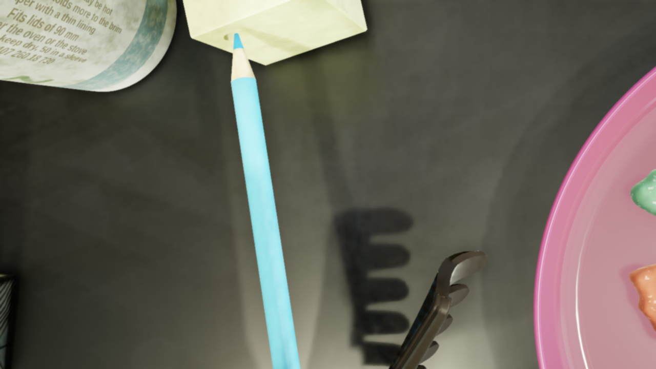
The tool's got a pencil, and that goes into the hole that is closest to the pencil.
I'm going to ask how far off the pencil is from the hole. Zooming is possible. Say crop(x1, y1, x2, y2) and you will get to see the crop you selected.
crop(170, 0, 340, 170)
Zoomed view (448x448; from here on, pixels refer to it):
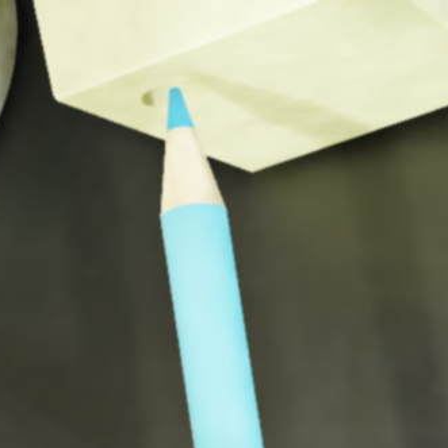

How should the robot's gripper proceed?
Tilt the pencil's tail end 3.4° to the right and 4.4° away from the viewer, pivoting on its leading end. Move the pencil 9.3 mm away from the viewer. Then push it straight in.

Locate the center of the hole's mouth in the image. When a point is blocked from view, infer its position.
(174, 94)

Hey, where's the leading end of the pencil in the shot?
(174, 87)

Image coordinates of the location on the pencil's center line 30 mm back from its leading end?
(214, 353)

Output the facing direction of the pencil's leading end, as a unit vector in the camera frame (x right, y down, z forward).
[-0.16, -0.98, 0.13]

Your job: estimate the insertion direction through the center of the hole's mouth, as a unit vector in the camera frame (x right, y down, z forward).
[-0.22, -0.98, 0.05]

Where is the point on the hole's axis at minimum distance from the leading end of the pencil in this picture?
(178, 115)

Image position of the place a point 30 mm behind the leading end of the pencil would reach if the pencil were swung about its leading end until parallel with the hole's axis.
(232, 354)

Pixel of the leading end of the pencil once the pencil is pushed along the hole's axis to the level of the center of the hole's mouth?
(169, 65)
